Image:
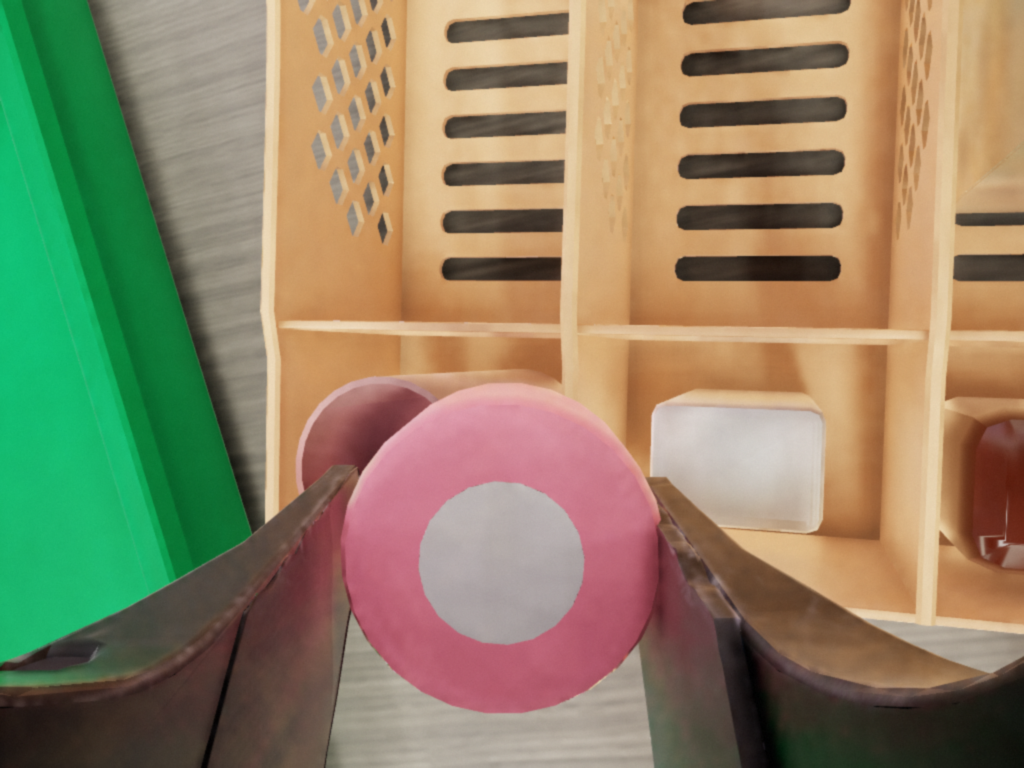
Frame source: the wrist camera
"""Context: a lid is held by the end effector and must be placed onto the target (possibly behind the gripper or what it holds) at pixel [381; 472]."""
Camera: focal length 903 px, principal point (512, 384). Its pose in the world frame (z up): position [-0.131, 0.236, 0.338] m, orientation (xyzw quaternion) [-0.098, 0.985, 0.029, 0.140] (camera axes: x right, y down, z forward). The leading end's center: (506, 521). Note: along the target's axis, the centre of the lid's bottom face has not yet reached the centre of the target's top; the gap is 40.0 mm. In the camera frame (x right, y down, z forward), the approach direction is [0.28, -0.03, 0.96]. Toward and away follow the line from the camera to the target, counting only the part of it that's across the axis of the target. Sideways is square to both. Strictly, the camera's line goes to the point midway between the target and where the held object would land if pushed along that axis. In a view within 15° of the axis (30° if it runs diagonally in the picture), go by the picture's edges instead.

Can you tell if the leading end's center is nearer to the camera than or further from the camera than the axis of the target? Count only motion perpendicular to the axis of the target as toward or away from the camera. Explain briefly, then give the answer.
Leading end at (506, 521), target at (381, 472)
Gap along the axis ≈ 40.0 mm
Pushed straight on, it lands at (563, 486)
Its miss has a component of 164.4 px nearer to the camera
Scale that way ≈ 4.51 px/mm
Offset = 164.4 / 4.51 = 36.5 mm
=> Nearer
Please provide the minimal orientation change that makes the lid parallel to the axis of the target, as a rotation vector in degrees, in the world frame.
[-1, 15, 0]
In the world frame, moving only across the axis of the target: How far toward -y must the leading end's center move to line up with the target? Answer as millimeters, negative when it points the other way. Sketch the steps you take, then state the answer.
Move toward the bottom of the picture ≈ -16.8 mm, along [-0.56, 0.83, 0.00]
Move further from the camera ≈ 36.4 mm, along [0.83, 0.56, 0.00]
y: -16.8 × 0.83 + 36.4 × 0.56 = 6.4 mm
=> -6.4
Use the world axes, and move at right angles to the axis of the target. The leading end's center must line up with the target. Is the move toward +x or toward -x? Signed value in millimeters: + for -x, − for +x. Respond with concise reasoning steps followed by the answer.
Move toward the bottom of the picture ≈ -16.8 mm, along [-0.56, 0.83, 0.00]
Move further from the camera ≈ 36.4 mm, along [0.83, 0.56, 0.00]
x: -16.8 × -0.56 + 36.4 × 0.83 = 39.6 mm
=> -39.6
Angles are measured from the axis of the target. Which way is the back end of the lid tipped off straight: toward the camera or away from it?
The back end is tipped toward the camera.
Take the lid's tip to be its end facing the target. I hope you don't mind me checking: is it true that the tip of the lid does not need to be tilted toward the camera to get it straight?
No
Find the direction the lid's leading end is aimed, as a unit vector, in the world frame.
[0.26, 0.01, -0.97]
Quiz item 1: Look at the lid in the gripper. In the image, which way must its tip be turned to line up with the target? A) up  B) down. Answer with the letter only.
B
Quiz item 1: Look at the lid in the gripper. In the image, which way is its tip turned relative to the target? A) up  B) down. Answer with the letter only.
A
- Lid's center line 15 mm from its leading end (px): (503, 544)
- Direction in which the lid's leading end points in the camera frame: [0.02, -0.07, 1.00]
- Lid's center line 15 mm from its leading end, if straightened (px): (476, 539)
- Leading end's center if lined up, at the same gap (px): (283, 501)
